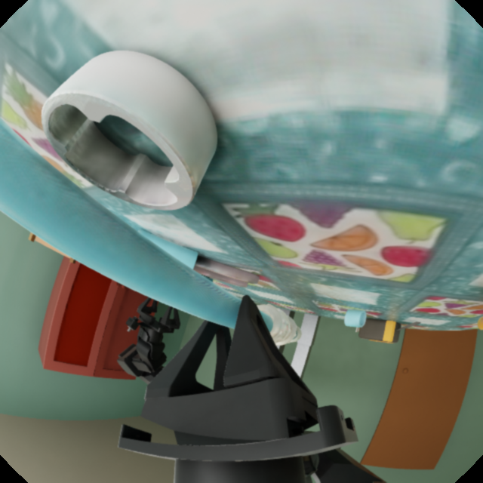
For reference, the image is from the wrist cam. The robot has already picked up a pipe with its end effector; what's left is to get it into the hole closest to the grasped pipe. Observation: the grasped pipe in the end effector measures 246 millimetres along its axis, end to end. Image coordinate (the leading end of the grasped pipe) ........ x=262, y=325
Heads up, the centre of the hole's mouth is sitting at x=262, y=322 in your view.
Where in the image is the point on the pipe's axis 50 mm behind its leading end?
x=235, y=313
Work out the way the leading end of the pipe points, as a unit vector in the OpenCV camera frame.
[0.45, 0.48, 0.75]
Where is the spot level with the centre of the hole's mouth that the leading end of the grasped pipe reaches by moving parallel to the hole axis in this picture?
x=264, y=326
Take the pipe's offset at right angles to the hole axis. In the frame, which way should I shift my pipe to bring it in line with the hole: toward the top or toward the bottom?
top
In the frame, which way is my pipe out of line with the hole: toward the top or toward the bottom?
bottom
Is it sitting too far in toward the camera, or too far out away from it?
Too far in toward the camera
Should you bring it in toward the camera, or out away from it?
Out away from it
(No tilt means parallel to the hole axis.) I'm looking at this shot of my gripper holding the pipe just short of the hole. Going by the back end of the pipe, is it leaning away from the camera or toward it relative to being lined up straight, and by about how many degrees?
Away from the camera, 6°
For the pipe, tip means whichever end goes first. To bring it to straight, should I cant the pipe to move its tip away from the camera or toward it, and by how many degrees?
Tip away from the camera, 6°
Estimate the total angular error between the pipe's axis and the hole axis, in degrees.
6 degrees
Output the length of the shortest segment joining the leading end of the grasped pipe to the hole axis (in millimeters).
5 mm
